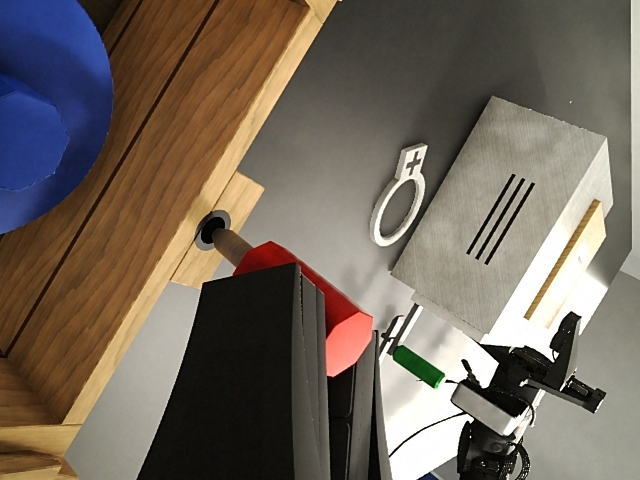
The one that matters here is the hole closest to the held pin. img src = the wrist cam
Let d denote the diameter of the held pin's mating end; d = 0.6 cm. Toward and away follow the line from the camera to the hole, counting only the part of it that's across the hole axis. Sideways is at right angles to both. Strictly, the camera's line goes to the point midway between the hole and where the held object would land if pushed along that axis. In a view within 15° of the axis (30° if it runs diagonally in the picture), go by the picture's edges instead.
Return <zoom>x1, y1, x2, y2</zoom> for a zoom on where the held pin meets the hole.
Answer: <zoom>150, 160, 290, 300</zoom>
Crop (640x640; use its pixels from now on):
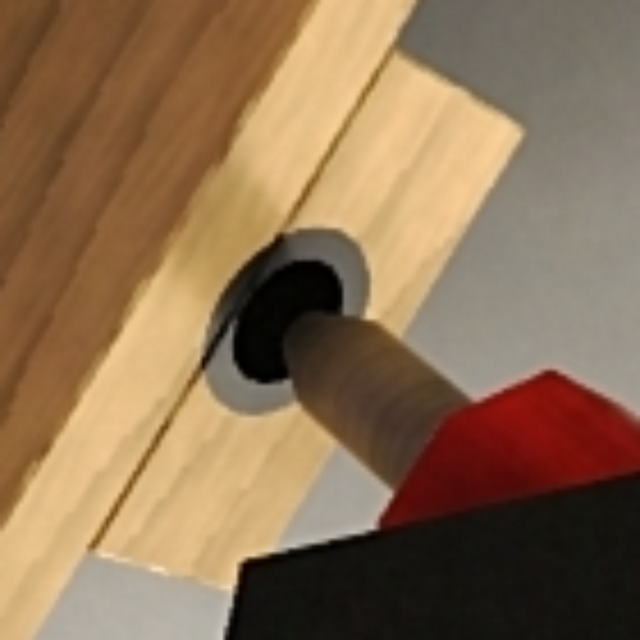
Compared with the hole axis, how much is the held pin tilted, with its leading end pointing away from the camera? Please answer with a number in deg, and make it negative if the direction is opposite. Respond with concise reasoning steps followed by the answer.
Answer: If it were straight, the held pin would be seen about 51° from end-on
It's seen about 43° from end-on
Its tail end leans 51 - 43 = 8° closer to the camera, so its leading end points farther from the camera
So: 8
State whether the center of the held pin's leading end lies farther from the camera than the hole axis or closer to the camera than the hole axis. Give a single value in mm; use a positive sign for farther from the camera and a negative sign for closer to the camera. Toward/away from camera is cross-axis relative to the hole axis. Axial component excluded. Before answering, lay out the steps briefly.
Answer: Leading end at (305, 335), hole at (288, 321)
Gap along the axis ≈ 0.9 mm
Pushed straight in, it lands at (293, 327)
Its miss has a component of 7.4 px farther from the camera
Scale that way ≈ 12.47 px/mm
Offset = 7.4 / 12.47 = 0.6 mm
So: 0.6
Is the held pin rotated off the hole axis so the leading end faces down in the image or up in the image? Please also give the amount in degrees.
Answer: Up, 4 degrees
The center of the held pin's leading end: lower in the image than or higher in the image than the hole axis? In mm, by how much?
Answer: Lower, 0.1 mm
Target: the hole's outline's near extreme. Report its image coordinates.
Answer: (250, 294)
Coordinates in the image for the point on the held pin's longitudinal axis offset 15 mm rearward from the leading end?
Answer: (467, 475)
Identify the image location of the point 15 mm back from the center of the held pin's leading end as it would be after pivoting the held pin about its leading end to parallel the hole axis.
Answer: (501, 473)
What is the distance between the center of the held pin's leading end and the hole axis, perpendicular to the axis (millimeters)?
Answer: 0.6 mm
